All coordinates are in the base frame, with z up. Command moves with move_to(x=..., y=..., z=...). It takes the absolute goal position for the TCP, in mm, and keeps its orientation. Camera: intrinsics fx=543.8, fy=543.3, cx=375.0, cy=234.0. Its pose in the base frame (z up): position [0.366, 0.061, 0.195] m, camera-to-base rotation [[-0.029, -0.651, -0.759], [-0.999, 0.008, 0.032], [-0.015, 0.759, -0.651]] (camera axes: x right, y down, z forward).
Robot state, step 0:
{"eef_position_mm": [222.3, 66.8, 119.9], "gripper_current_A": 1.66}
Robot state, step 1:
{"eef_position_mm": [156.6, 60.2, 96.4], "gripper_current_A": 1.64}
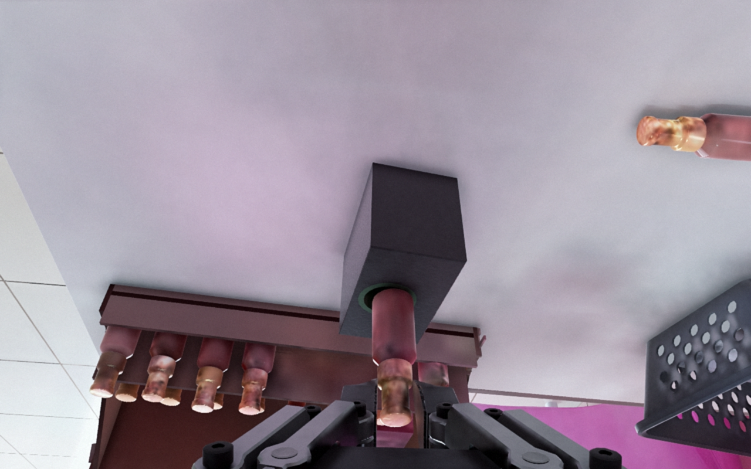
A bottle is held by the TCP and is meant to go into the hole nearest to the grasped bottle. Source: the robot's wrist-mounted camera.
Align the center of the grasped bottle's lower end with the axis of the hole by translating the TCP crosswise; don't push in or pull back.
move_to(x=152.8, y=62.8, z=96.4)
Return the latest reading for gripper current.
1.64 A
